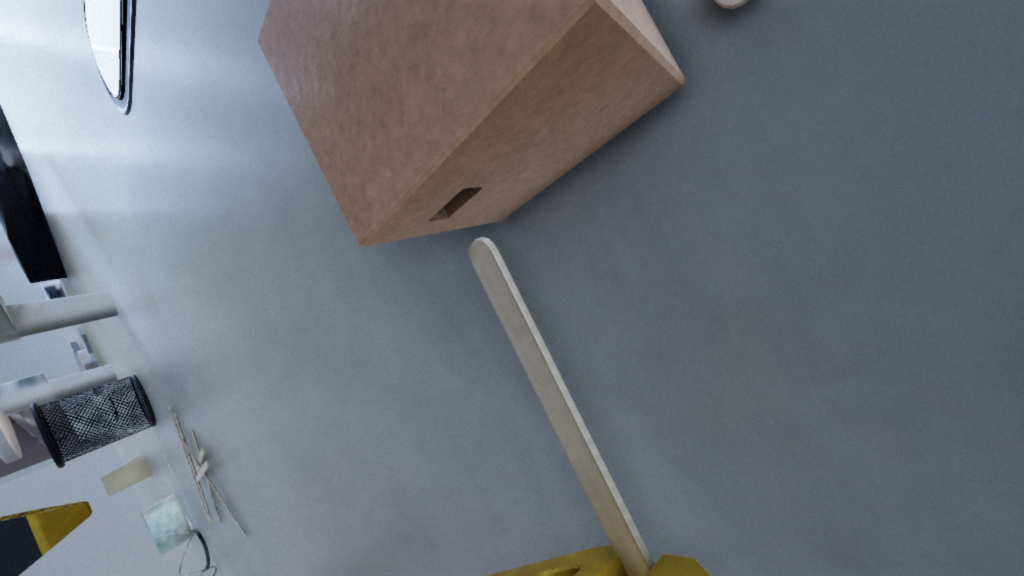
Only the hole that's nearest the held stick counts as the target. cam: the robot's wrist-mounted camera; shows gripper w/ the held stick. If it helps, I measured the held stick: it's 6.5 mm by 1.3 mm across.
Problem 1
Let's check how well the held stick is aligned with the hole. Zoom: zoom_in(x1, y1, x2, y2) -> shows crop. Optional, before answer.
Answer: zoom_in(320, 100, 650, 430)
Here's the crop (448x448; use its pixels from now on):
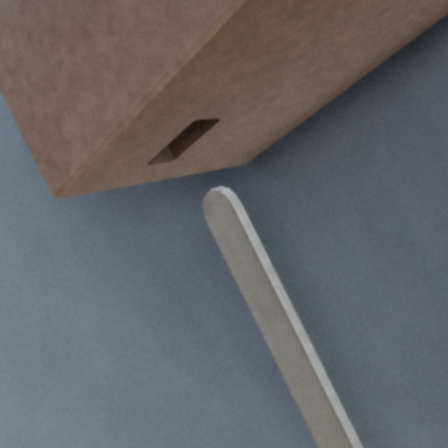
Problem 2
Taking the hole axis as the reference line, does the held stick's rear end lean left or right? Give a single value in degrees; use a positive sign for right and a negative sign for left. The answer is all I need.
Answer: -1
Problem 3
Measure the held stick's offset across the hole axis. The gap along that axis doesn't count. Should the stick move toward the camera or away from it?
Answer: away
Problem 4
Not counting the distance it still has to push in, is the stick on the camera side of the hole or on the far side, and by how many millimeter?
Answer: On the camera side, 4 mm.
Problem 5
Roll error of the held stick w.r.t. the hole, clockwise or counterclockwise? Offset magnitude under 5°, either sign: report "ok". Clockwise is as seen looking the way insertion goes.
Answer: Counterclockwise
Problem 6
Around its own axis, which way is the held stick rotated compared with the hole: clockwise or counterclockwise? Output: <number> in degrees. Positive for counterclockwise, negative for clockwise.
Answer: 17
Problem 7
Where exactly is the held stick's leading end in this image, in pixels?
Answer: (211, 189)
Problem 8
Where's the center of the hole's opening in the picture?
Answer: (182, 142)
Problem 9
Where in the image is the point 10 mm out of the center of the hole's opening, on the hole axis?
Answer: (221, 218)
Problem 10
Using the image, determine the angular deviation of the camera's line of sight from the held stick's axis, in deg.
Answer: 79
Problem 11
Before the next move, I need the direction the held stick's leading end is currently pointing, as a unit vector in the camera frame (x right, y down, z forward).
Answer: [-0.45, -0.89, 0.02]
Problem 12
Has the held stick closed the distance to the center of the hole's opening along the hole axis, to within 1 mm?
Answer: No
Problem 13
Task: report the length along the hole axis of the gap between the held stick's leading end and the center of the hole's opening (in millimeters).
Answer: 7
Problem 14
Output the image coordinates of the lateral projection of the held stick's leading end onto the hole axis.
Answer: (211, 197)
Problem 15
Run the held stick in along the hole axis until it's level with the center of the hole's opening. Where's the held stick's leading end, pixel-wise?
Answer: (181, 131)
